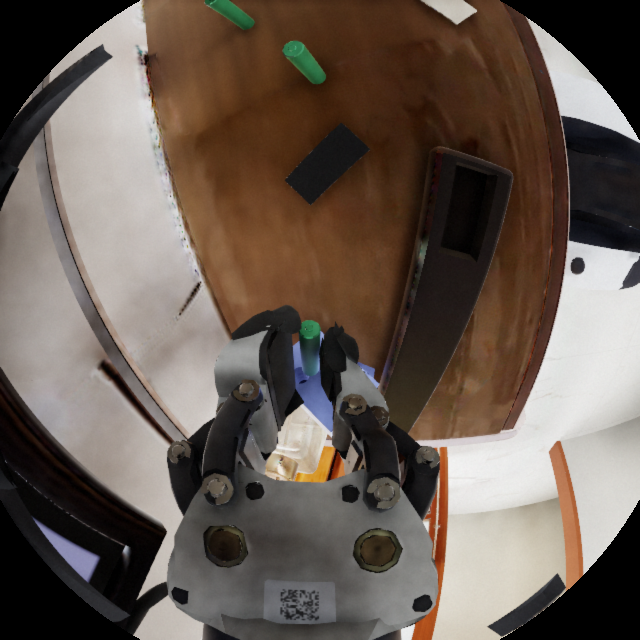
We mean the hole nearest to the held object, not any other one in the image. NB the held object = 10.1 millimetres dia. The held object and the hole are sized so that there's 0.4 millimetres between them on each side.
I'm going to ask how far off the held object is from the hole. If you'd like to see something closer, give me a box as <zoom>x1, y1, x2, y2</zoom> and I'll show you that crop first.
<zoom>250, 310, 350, 410</zoom>
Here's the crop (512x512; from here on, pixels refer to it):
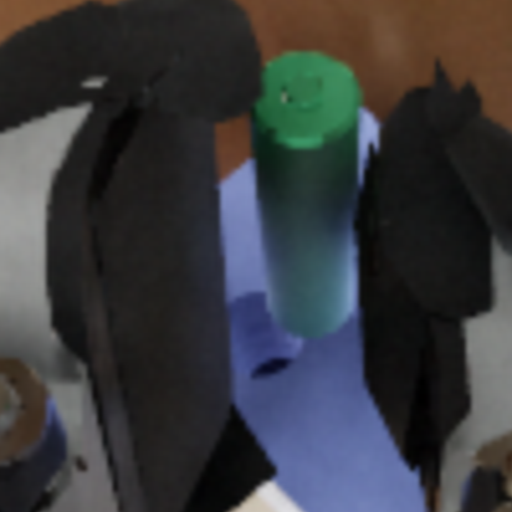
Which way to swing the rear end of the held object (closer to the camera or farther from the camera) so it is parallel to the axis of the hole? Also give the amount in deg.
3° closer
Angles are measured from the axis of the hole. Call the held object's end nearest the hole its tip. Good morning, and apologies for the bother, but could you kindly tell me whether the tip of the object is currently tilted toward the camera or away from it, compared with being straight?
Toward
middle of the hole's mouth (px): (258, 333)
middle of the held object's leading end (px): (309, 300)
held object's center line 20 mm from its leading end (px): (307, 221)
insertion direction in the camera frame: [0.05, 0.52, 0.86]
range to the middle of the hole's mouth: 15.6 cm
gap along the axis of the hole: 4.2 mm
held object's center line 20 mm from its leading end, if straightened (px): (294, 234)
